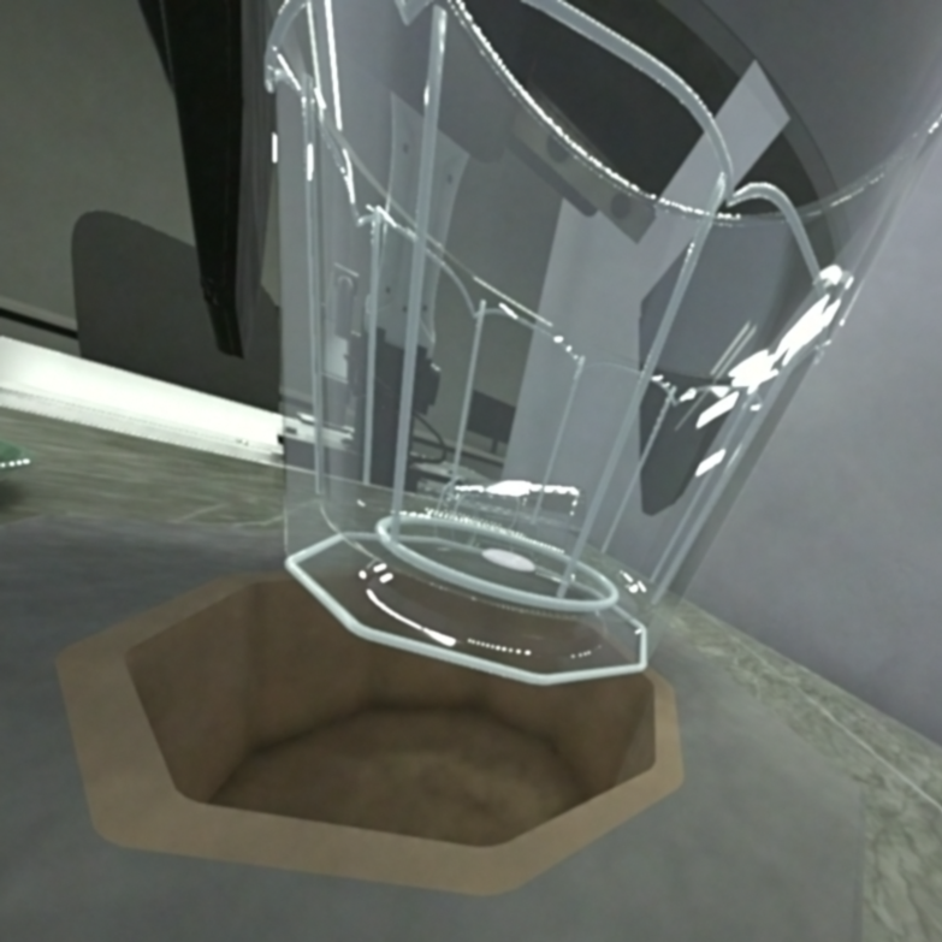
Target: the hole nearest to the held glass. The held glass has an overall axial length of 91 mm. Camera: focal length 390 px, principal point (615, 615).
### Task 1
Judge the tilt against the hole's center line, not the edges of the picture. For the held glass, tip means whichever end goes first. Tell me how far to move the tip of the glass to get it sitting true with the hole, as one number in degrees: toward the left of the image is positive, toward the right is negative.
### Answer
-2°

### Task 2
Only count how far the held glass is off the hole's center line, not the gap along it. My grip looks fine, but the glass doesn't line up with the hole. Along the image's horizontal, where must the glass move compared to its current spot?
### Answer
To the left of it.

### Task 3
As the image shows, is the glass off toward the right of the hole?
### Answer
Yes

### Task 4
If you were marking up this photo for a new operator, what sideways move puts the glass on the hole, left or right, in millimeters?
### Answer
Left, 4 mm

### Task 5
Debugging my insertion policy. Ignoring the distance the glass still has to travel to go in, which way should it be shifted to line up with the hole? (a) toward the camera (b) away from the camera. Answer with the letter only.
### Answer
a
